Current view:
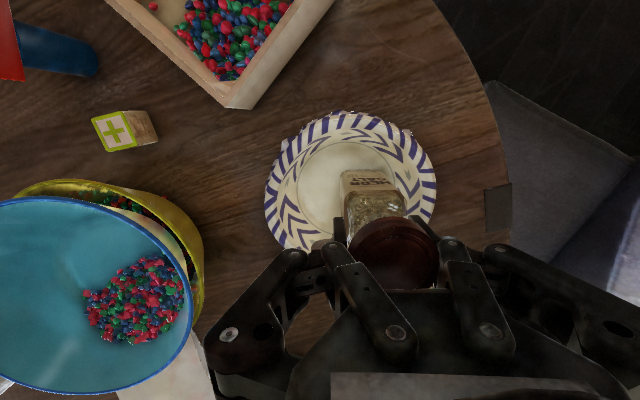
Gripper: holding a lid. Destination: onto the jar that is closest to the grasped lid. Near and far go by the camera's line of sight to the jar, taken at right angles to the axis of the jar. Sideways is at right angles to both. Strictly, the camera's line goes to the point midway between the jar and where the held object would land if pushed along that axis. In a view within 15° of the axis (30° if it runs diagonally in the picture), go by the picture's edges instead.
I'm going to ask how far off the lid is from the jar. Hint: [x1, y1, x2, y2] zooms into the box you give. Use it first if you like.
[310, 130, 460, 280]
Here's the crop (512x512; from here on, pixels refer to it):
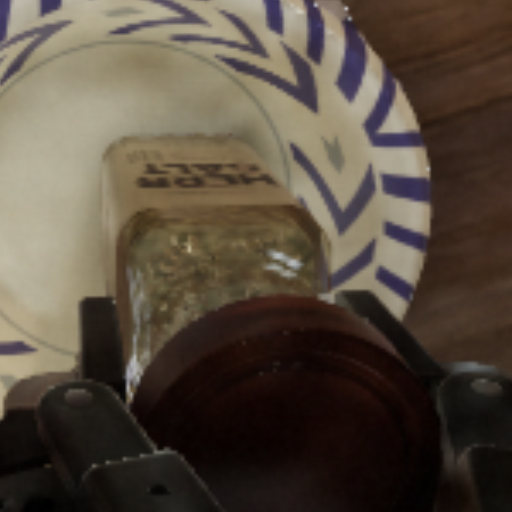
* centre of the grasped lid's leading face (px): (268, 424)
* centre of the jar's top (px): (248, 374)
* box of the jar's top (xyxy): [147, 280, 350, 462]
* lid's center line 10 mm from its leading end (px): (285, 461)
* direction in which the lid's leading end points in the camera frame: [0.03, -0.32, 0.95]
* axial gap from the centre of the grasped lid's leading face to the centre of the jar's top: 25.4 mm
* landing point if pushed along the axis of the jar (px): (234, 349)
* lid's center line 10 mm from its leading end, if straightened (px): (285, 462)
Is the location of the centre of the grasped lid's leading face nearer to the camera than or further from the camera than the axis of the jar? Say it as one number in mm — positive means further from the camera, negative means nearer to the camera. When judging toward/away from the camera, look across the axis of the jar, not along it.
-5.9
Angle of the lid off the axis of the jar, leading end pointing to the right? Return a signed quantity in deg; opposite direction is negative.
0
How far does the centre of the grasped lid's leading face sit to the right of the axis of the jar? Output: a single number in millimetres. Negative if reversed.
-0.4
